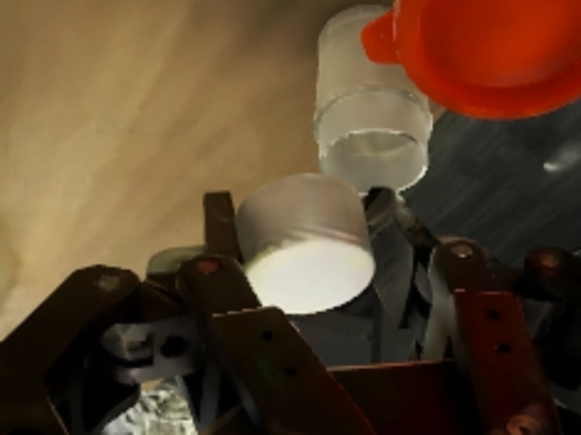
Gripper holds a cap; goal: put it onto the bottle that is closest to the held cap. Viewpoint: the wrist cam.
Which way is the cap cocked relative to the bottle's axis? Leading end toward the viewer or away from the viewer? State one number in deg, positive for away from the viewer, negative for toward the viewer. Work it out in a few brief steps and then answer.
If it were straight, the cap would be seen about 58° from end-on
It's seen about 53° from end-on
Its tail end leans 58 - 53 = 5° toward the viewer, so its leading end points away from the viewer
So: 5
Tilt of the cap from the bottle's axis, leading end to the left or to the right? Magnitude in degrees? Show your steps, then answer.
Leading end at [298, 216]
20 mm back along its center line: [309, 282]
If it were straight, that would be at [292, 287]
The difference has a component of 16.8 px to the right
At about 4.2 px/mm, that's 16.8 / 4.2 = 4.0 mm
Its tail end leans asin(4.0 / 20) = 12° that way, so its leading end points to the left
So: left, 12°
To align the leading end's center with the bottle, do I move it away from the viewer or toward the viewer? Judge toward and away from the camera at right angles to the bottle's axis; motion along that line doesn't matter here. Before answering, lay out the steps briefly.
Leading end at [298, 216], bottle at [373, 165]
Gap along the axis ≈ 15.5 mm
Pushed straight on, it lands at [302, 167]
Its miss has a component of 3.8 px away from the viewer
Scale that way ≈ 2.24 px/mm
Offset = 3.8 / 2.24 = 1.7 mm
So: toward
